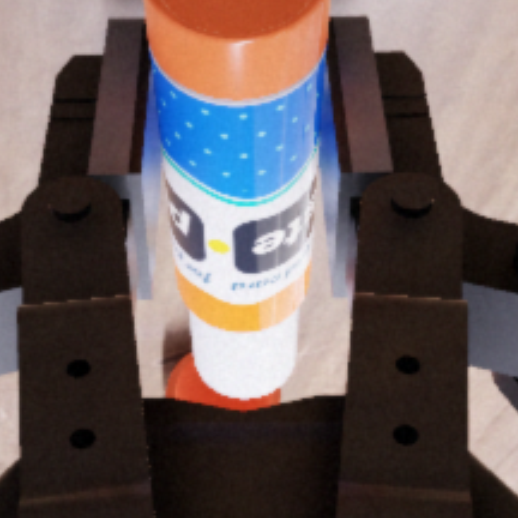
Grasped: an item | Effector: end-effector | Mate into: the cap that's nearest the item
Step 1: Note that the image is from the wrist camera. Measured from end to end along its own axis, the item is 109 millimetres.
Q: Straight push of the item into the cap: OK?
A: Not yet. Tilt the item's rear end 3.0 deg to the right and 4.2 deg further from the camera, pivoting on its leading end. Shift the item 0.0037 m to the left and 0.0035 m further from the camera. Then guide it straight in.
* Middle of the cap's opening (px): [223, 392]
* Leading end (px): [244, 352]
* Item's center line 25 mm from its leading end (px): [243, 292]
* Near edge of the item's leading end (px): [241, 399]
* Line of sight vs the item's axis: 26.2 deg
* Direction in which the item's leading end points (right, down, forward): [0.01, 0.44, 0.90]
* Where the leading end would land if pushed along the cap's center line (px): [239, 407]
